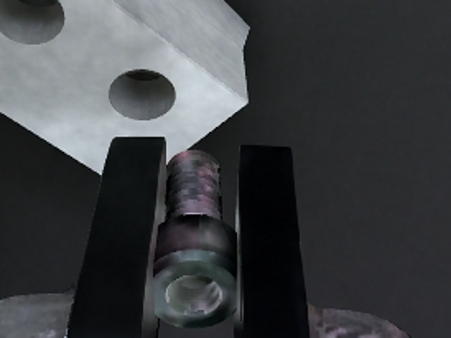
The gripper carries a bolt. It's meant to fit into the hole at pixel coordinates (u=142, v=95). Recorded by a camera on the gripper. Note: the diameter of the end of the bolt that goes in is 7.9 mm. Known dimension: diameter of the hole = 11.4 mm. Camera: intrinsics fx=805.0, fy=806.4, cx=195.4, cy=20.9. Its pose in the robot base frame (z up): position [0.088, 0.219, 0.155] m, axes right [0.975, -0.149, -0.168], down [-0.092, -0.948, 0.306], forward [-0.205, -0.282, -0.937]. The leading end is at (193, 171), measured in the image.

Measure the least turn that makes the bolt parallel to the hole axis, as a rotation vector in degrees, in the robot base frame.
[8, -1, -1]
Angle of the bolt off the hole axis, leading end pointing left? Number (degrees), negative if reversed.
-1
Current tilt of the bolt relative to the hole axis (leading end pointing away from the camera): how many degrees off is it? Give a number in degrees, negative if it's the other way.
8
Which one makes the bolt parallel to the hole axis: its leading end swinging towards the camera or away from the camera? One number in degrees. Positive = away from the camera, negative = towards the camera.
-8
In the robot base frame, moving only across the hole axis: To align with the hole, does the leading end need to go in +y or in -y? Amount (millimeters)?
3 mm -y
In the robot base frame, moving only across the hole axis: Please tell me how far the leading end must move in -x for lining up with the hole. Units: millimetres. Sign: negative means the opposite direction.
9
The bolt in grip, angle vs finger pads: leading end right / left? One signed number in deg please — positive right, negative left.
-2
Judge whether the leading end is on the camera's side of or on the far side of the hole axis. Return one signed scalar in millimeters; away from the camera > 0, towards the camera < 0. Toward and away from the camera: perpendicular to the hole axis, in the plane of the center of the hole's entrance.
-4
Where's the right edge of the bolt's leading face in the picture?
(220, 172)
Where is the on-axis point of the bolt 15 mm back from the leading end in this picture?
(193, 244)
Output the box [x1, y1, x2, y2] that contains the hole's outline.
[108, 69, 175, 120]
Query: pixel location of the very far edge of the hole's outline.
(142, 120)
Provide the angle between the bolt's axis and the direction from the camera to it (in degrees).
38
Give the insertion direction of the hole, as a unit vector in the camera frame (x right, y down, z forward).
[-0.02, -0.58, 0.81]
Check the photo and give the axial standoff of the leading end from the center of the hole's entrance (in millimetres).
22
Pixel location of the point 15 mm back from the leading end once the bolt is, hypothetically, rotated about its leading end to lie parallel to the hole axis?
(194, 256)
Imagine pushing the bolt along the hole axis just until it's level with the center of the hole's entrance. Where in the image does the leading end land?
(190, 75)
